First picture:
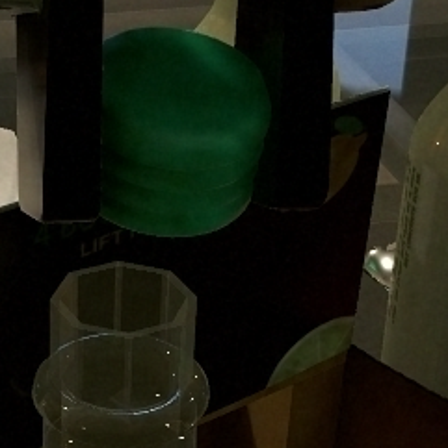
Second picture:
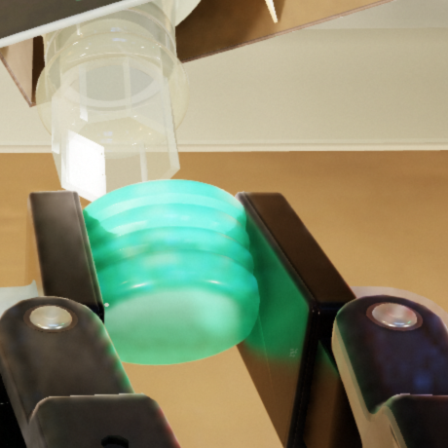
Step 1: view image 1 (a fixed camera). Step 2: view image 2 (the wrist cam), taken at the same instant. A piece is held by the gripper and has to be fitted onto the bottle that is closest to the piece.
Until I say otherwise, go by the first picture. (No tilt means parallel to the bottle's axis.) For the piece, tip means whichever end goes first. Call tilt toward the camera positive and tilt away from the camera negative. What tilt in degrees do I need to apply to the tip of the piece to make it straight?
+12°
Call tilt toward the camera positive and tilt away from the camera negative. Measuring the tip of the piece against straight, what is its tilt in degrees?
-12°
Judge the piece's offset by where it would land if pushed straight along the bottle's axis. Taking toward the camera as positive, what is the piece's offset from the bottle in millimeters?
-3.8 mm
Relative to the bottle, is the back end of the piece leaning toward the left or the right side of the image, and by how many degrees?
Toward the right side, 7 degrees
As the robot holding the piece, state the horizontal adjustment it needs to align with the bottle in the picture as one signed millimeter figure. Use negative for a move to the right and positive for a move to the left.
+4.3 mm
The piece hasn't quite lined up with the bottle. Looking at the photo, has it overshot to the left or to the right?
It has overshot to the right.
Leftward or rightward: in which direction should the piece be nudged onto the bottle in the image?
Leftward
